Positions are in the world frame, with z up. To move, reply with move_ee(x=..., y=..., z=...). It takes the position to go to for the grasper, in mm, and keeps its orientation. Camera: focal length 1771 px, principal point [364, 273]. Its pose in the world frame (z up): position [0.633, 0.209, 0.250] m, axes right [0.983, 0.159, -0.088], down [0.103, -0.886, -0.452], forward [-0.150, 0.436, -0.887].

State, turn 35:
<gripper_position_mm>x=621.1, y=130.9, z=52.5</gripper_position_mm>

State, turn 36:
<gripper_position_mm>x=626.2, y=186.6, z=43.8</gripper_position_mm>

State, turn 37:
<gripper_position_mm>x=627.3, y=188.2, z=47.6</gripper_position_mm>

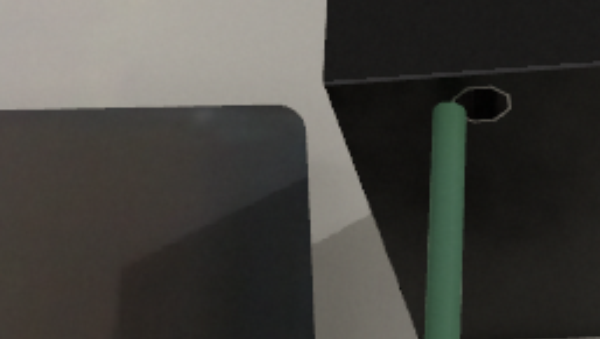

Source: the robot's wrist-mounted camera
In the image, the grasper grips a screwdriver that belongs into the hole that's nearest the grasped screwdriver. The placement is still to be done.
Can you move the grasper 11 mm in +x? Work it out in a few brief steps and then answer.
Now at x=627.3, y=188.2, z=47.6
Move by x=11.0, y=0.0, z=0.0
x: 627.3 + 11.0 = 638.3
y: 188.2 + 0.0 = 188.2
z: 47.6 + 0.0 = 47.6
=> move_ee(x=638.3, y=188.2, z=47.6)
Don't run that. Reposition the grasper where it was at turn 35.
move_ee(x=621.1, y=130.9, z=52.5)
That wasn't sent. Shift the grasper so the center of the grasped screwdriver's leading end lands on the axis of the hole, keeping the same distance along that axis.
move_ee(x=631.6, y=188.7, z=45.5)
